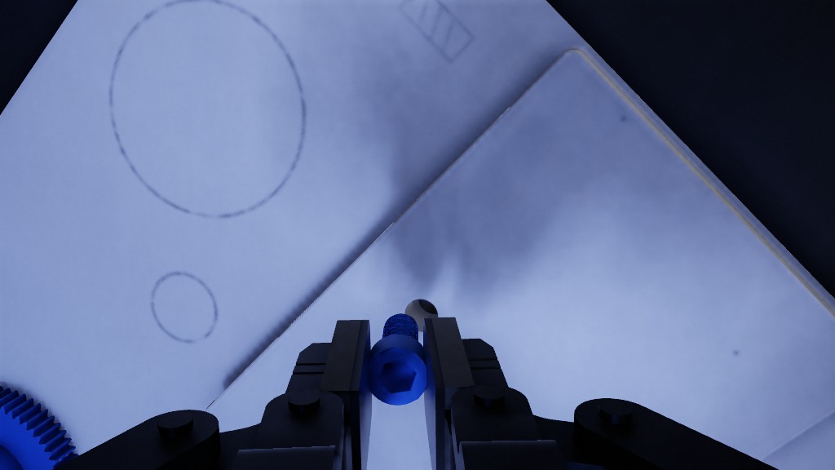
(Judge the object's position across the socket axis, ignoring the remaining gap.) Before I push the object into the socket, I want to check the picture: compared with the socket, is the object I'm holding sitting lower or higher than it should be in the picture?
higher
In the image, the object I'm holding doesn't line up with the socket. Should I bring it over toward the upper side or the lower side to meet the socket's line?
lower
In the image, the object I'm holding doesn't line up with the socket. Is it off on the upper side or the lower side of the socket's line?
upper
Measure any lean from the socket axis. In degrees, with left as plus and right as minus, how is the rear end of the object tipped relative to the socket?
-14.0°
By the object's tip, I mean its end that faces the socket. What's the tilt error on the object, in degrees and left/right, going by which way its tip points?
14.0° left
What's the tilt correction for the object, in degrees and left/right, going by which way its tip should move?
14.0° right
